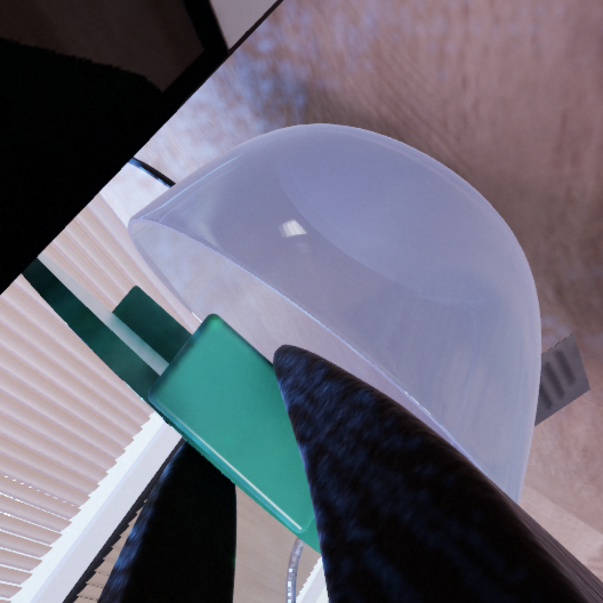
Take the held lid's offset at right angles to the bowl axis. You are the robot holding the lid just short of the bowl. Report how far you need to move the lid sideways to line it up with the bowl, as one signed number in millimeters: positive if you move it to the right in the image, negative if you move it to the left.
+25.5 mm
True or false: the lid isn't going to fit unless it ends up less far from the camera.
True
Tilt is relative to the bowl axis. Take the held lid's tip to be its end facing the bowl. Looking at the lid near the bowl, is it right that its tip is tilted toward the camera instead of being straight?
Yes
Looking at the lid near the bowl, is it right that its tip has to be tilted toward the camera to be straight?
No
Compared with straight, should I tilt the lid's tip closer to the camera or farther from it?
Farther from the camera.
